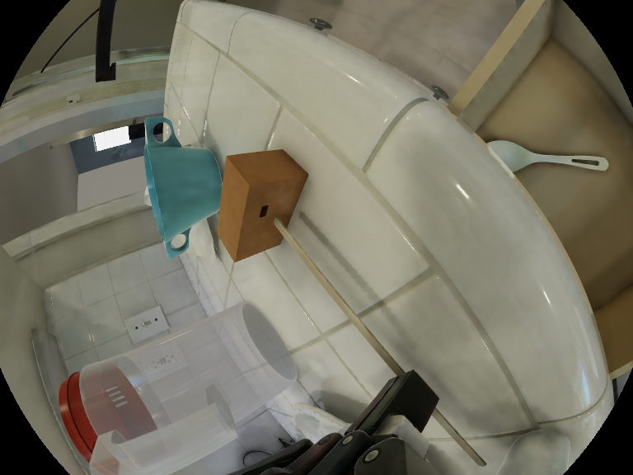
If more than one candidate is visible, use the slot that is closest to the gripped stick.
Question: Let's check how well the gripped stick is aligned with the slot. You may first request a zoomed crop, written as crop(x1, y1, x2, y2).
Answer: crop(230, 170, 330, 270)
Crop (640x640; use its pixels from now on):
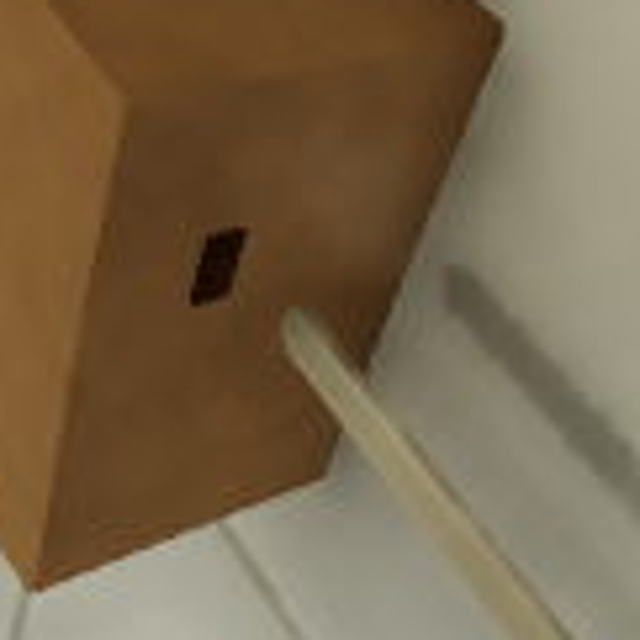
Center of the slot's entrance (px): (217, 267)
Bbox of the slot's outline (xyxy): [188, 228, 246, 305]
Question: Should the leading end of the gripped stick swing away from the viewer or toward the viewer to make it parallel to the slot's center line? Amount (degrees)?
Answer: 1.0 degrees toward
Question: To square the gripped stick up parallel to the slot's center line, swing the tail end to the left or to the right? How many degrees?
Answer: 0.4 degrees right
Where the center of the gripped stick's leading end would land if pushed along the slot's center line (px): (269, 292)
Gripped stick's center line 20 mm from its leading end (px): (428, 495)
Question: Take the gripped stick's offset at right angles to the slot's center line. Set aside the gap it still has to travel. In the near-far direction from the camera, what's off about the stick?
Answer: It's too far from the camera.
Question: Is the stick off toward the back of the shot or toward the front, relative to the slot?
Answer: Toward the back
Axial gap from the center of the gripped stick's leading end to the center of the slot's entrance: 3.2 mm
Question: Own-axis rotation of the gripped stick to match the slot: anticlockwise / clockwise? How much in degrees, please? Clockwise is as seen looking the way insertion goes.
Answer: Can't tell exactly from this view: somewhere between 14.0 degrees clockwise and 20.0 degrees anticlockwise. A closer look or another angle would help.
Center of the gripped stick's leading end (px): (290, 319)
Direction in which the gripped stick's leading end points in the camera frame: [-0.60, -0.71, 0.36]
